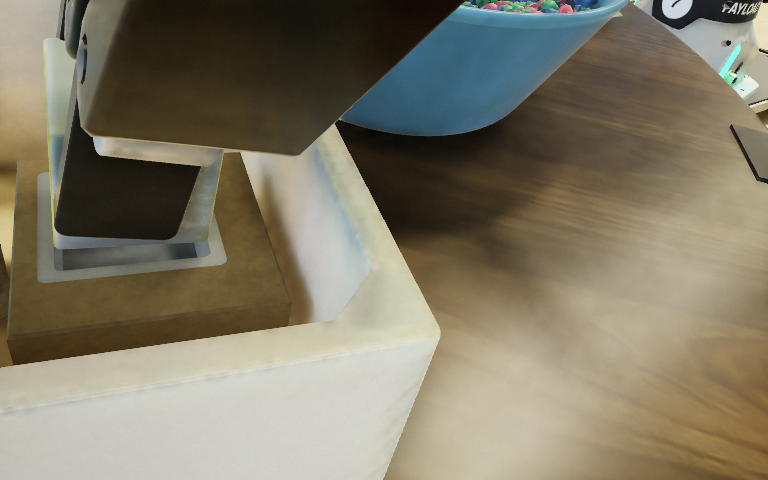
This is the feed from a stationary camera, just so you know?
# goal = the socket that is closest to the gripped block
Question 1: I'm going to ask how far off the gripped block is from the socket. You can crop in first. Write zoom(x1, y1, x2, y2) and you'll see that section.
zoom(20, 40, 290, 310)
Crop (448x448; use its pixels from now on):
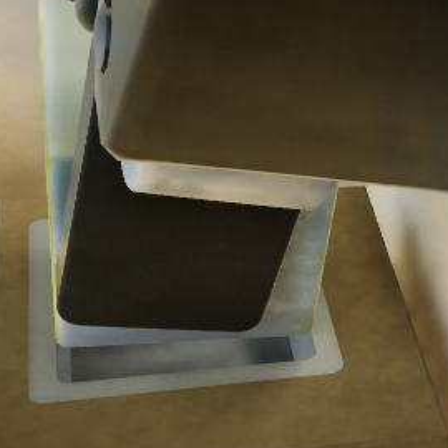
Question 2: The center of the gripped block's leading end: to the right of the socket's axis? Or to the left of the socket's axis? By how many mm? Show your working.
Leading end at [178, 260], socket at [182, 293]
Gap along the axis ≈ 5.3 mm
Pushed straight in, it lands at [181, 291]
Its miss has a component of 0.6 px to the left
Scale that way ≈ 8.01 px/mm
Offset = 0.6 / 8.01 = 0.1 mm
Answer: 0.1 mm left
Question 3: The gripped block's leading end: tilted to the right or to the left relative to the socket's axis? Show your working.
Leading end at [178, 260]
10 mm back along its center line: [180, 203]
If it were straight, that would be at [174, 197]
The difference has a component of 5.9 px to the right
At about 8.61 px/mm, that's 5.9 / 8.61 = 0.7 mm
Its upper end leans asin(0.7 / 10) = 4° that way, so its leading end points to the left
Answer: left
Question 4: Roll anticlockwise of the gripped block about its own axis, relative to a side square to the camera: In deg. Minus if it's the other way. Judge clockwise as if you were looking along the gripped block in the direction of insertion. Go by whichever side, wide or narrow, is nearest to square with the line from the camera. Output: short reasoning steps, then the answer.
Across its leading end, its midline runs from [51, 263] to [295, 257]
Square to the camera, that would run from [51, 254] to [296, 265]
So it's rolled about 6° anticlockwise
Answer: +6
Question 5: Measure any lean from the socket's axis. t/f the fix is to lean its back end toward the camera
false
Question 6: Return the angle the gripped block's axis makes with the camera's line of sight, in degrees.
45
